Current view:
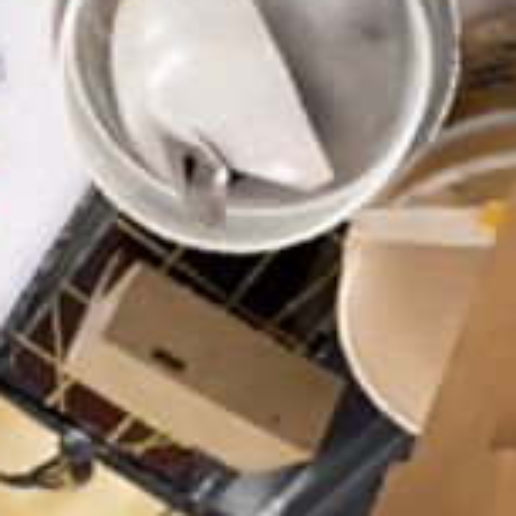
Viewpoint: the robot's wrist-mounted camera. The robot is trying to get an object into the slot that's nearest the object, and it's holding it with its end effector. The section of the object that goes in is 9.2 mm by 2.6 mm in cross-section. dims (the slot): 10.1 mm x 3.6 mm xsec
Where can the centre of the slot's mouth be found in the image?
[169, 360]
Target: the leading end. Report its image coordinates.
[360, 223]
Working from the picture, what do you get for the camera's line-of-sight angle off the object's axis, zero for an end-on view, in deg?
22°
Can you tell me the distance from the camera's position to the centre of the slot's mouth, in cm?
30.2 cm
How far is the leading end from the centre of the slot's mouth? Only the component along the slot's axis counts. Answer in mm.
Can't tell exactly at this size: roughly 109 to 140 mm. A closer look would settle it.
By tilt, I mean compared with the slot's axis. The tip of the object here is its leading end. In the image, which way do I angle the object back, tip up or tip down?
Tip down
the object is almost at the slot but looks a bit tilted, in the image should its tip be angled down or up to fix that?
its tip should be angled down.
